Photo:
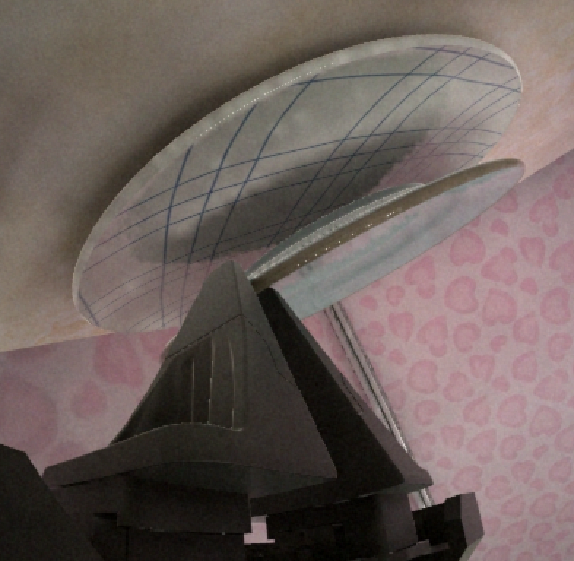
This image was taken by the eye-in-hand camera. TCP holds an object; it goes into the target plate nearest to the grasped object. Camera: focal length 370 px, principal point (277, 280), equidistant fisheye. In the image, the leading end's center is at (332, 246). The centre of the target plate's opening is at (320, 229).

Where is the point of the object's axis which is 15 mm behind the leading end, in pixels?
(344, 269)
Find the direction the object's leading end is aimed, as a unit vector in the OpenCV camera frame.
[-0.45, -0.87, 0.19]
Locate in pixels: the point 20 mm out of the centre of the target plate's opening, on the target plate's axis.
(338, 261)
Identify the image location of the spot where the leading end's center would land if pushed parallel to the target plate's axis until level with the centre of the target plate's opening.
(325, 234)
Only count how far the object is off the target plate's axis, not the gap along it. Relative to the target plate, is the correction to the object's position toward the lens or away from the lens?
Toward the lens
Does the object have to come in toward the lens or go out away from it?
in
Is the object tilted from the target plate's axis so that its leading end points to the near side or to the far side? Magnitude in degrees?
0 degrees
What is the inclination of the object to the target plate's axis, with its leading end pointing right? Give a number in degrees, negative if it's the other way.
-1
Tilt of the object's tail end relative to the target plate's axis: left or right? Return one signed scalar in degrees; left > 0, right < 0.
-1
